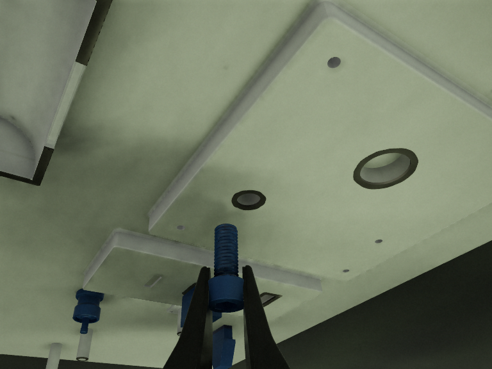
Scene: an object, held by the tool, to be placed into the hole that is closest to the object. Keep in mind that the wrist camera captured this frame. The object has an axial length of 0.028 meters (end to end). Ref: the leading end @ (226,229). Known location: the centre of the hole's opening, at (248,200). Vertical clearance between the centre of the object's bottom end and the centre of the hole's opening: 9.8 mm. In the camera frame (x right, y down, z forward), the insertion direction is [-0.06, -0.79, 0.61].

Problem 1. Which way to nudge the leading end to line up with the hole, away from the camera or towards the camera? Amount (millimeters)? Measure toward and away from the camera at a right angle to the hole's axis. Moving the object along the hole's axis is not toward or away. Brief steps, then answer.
Leading end at (226,229), hole at (248,200)
Gap along the axis ≈ 9.8 mm
Pushed straight in, it lands at (225,207)
Its miss has a component of 5.3 px away from the camera
Scale that way ≈ 1.53 px/mm
Offset = 5.3 / 1.53 = 3.5 mm
Answer: Towards, 3.5 mm
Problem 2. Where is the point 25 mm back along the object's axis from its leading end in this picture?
(226,296)
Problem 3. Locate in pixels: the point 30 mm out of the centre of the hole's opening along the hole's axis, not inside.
(254,276)
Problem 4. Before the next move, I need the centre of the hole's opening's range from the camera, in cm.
15.0 cm
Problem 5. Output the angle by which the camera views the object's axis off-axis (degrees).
60 deg
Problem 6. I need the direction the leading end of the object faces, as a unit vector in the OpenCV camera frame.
[-0.03, -0.80, 0.59]
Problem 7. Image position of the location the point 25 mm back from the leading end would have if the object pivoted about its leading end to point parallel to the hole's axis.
(228,296)
